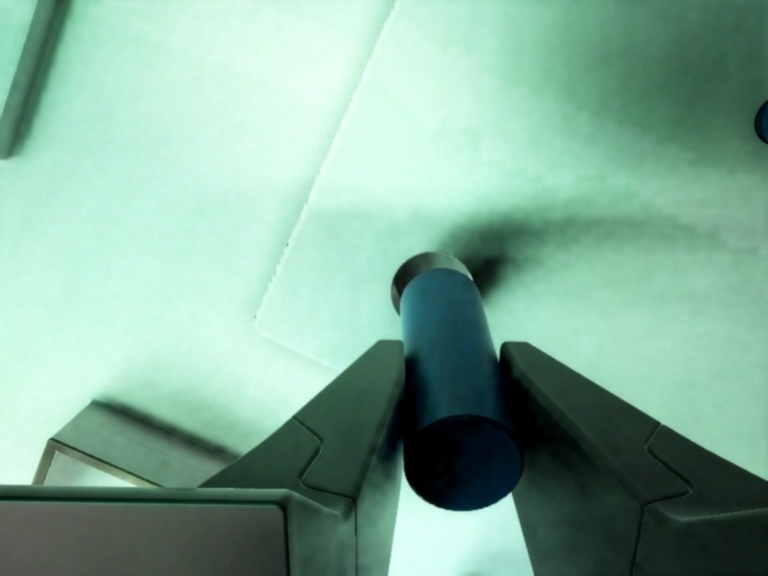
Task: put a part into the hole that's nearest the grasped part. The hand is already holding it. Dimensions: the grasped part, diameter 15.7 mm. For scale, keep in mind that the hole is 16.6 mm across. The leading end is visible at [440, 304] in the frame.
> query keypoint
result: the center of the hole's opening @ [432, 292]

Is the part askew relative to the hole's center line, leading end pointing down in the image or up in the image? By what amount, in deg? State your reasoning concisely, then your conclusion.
Leading end at [440, 304]
30 mm back along its center line: [452, 387]
If it were straight, that would be at [447, 357]
The difference has a component of 31.2 px down in the image
At about 6.1 px/mm, that's 31.2 / 6.1 = 5.1 mm
Its tail end leans asin(5.1 / 30) = 10° that way, so its leading end points up in the image
So: Up, 10 degrees
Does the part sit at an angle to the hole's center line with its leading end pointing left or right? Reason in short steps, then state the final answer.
Leading end at [440, 304]
30 mm back along its center line: [452, 387]
If it were straight, that would be at [447, 357]
The difference has a component of 6.1 px right
At about 6.52 px/mm, that's 6.1 / 6.52 = 0.9 mm
Its tail end leans asin(0.9 / 30) = 2° that way, so its leading end points left
So: Left
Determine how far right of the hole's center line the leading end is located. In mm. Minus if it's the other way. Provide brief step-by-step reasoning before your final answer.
Leading end at [440, 304], hole at [432, 292]
Gap along the axis ≈ 7.2 mm
Pushed straight in, it lands at [439, 294]
Its miss has a component of 6.9 px right
Scale that way ≈ 4.9 px/mm
Offset = 6.9 / 4.9 = 1.4 mm
So: 1.4
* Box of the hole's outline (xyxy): [391, 252, 473, 331]
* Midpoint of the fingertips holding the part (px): [444, 371]
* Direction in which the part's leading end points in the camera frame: [0.01, -0.41, 0.91]
